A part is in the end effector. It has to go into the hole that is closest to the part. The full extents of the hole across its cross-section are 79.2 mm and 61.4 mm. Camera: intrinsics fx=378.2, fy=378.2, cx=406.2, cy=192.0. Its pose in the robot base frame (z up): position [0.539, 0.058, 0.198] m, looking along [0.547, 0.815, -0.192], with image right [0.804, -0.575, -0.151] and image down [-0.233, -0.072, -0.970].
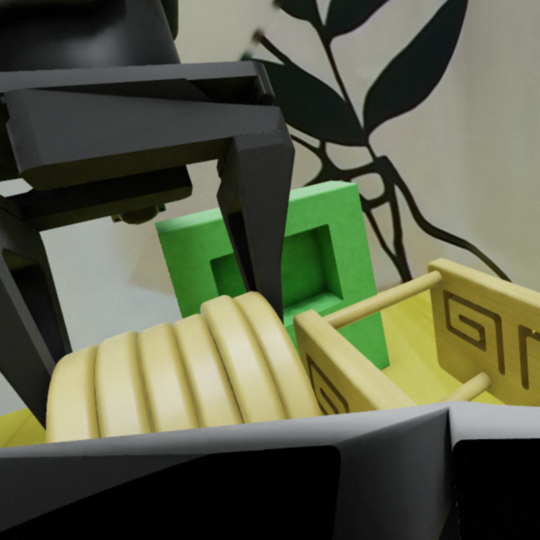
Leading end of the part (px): (381, 340)
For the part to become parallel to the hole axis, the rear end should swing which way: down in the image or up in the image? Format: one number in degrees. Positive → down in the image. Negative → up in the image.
-1.3
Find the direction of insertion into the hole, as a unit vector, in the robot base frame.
[-0.01, 1.00, 0.00]
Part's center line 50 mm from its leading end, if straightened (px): (453, 392)
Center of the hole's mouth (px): (283, 282)
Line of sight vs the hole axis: 24.4°
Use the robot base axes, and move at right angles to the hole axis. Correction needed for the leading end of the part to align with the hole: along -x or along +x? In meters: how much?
-x, 0.013 m
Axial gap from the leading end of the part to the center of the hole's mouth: 0.105 m
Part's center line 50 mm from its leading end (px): (452, 395)
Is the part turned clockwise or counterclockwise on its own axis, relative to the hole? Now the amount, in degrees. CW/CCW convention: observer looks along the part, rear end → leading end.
Clockwise, 1.8°
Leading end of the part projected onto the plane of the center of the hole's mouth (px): (302, 282)
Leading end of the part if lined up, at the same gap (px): (357, 343)
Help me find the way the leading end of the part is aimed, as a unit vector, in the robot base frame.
[0.00, 1.00, 0.02]
